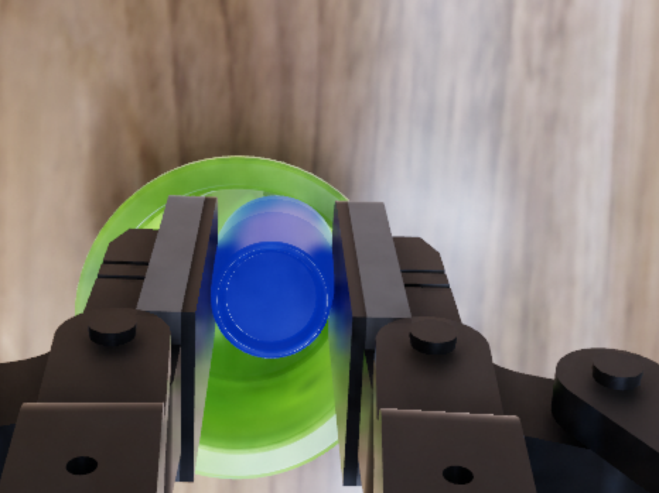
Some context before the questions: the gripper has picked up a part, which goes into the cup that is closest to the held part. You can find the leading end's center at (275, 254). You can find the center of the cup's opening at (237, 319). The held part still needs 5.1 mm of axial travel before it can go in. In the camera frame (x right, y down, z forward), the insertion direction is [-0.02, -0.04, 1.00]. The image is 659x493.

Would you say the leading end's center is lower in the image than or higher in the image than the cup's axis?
Higher
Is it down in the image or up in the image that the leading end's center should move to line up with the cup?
Down
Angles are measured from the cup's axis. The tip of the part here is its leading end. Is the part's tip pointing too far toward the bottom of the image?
No
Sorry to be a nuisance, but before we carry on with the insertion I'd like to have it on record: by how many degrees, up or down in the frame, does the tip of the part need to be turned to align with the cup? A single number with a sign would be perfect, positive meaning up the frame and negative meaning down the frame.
-3°
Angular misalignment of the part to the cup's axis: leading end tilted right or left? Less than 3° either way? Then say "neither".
neither
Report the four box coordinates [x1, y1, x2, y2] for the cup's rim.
[104, 189, 369, 449]
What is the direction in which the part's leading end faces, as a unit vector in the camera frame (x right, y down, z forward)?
[-0.01, -0.09, 1.00]
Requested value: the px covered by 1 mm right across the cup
6.3
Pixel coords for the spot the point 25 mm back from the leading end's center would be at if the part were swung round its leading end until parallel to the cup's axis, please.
(273, 285)
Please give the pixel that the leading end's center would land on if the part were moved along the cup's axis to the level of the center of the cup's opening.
(276, 248)
